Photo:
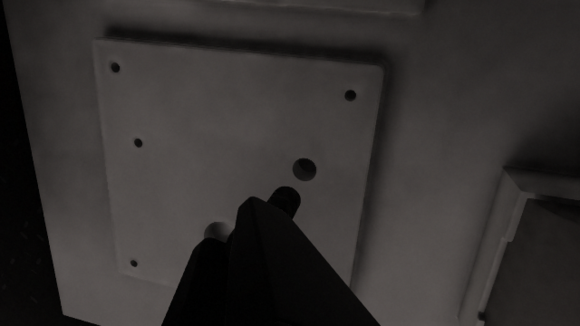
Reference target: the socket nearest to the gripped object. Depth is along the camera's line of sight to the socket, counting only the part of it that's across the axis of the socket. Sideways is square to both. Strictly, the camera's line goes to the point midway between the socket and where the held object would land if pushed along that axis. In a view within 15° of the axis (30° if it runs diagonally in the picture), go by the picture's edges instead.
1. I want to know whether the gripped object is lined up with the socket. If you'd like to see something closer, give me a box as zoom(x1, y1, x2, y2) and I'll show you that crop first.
zoom(230, 100, 360, 230)
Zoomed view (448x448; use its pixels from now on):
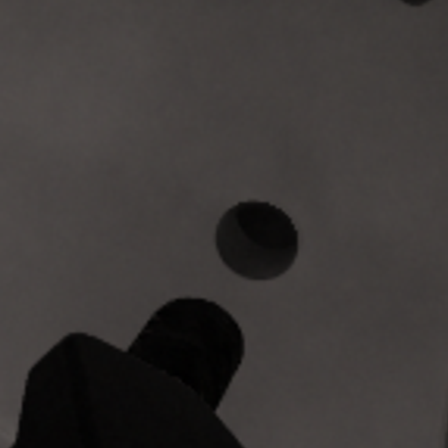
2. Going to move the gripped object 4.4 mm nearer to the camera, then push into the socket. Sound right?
Not yet. That move goes the wrong way. Shift the gripped object 4.4 mm further from the camera. Then slide it straight in.
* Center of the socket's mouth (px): (256, 241)
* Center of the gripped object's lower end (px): (196, 340)
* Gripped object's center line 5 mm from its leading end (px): (179, 366)
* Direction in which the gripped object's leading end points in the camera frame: [0.25, -0.33, 0.91]
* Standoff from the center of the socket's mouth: 32.9 mm
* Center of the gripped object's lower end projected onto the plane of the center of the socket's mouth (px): (277, 209)
